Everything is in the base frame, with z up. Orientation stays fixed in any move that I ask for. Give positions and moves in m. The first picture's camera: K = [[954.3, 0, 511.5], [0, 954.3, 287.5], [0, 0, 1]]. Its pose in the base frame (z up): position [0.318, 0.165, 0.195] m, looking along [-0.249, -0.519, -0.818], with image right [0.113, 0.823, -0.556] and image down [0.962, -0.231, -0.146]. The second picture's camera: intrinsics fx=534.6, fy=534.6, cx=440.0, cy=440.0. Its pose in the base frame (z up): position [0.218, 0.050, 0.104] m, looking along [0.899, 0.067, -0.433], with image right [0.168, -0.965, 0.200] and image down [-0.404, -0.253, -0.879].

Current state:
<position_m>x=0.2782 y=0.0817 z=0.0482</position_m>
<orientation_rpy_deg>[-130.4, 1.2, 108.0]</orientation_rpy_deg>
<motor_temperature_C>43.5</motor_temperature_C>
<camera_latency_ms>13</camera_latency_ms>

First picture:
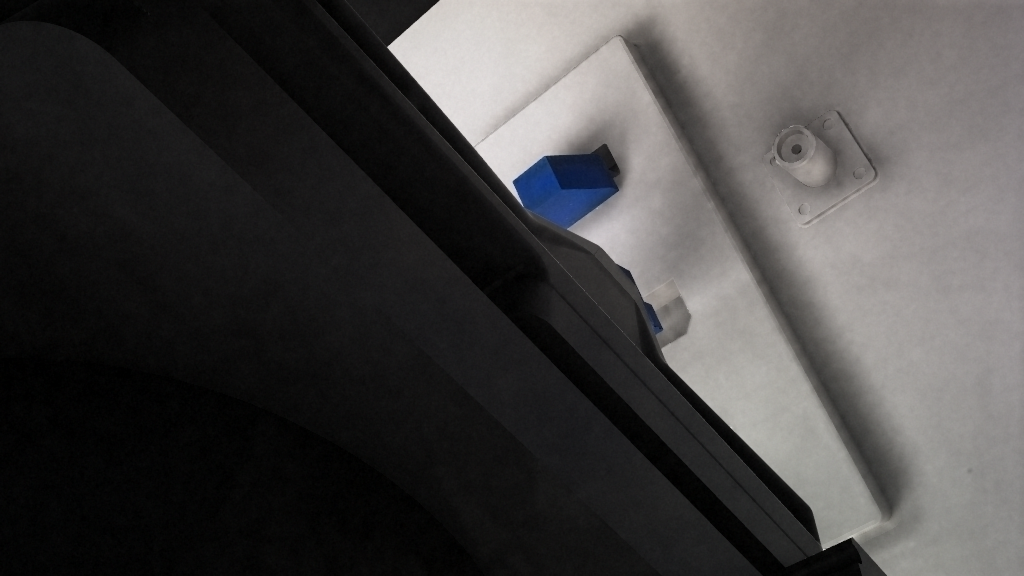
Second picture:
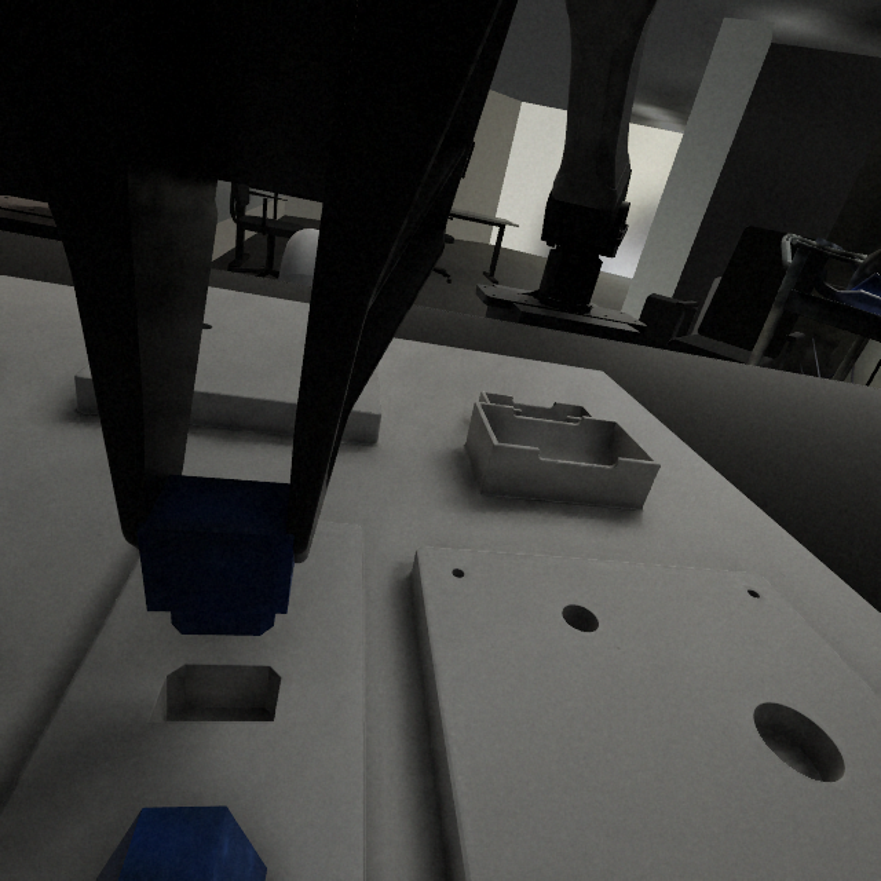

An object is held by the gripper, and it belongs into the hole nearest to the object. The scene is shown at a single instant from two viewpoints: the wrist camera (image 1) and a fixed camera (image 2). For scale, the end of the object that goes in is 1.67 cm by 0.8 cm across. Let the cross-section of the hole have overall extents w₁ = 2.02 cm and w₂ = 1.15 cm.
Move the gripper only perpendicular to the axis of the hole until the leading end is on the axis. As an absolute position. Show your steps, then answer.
Now at x=0.2782 y=0.0817 z=0.0482
Move by x=-0.0036 y=-0.0014 z=0.0000
x: 0.2782 - 0.0036 = 0.2746
y: 0.0817 - 0.0014 = 0.0803
z: 0.0482 + 0.0000 = 0.0482
Answer: x=0.2746 y=0.0803 z=0.0482
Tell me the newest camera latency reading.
13 ms
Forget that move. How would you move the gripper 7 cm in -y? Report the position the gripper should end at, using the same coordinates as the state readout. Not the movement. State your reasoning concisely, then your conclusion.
Now at x=0.2782 y=0.0817 z=0.0482
Move by x=0.0000 y=-0.0700 z=0.0000
x: 0.2782 + 0.0000 = 0.2782
y: 0.0817 - 0.0700 = 0.0117
z: 0.0482 + 0.0000 = 0.0482
Answer: x=0.2782 y=0.0117 z=0.0482
